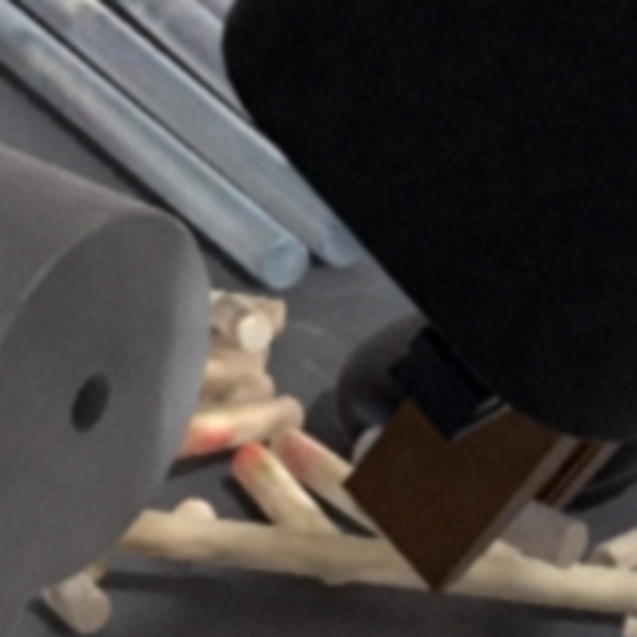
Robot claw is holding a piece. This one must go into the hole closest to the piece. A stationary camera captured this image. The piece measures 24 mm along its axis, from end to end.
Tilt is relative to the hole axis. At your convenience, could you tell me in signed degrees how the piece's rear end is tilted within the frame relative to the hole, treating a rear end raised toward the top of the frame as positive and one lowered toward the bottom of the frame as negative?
-2°

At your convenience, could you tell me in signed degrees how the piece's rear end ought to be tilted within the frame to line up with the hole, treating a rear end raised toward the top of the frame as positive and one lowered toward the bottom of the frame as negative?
+2°

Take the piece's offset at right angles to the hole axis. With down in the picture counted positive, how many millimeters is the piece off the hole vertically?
-6.5 mm

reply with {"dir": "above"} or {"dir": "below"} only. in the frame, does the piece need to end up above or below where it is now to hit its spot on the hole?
{"dir": "below"}
